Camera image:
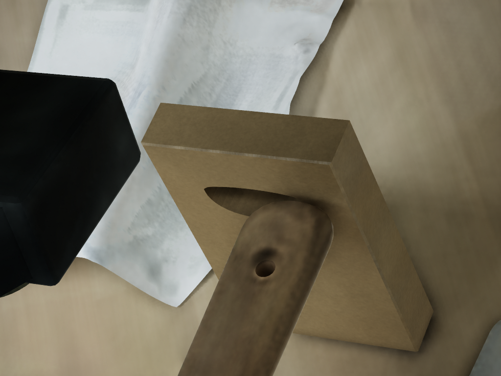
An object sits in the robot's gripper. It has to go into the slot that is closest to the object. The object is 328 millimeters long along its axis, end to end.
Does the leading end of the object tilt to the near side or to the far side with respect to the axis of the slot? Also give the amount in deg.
Far side, 1°

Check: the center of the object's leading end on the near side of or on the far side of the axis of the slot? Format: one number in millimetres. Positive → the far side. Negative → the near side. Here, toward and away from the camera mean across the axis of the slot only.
-10.3

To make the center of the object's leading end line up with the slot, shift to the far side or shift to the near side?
Far side

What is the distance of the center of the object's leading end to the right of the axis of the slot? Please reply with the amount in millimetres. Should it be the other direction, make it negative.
+12.6

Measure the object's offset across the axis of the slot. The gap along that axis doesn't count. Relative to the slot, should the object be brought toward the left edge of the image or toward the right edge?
It should be brought toward the left edge.

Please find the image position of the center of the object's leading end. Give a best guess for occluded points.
(300, 211)

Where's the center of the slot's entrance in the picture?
(256, 203)

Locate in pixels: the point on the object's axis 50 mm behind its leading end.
(237, 354)

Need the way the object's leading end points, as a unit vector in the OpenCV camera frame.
[0.36, -0.78, 0.52]

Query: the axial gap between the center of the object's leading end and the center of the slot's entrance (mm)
2.2 mm

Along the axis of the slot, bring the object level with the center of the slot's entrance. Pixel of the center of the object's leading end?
(303, 205)

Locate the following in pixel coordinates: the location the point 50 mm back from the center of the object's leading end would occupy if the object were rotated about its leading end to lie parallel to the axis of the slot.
(237, 355)

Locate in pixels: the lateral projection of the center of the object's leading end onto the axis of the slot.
(253, 209)
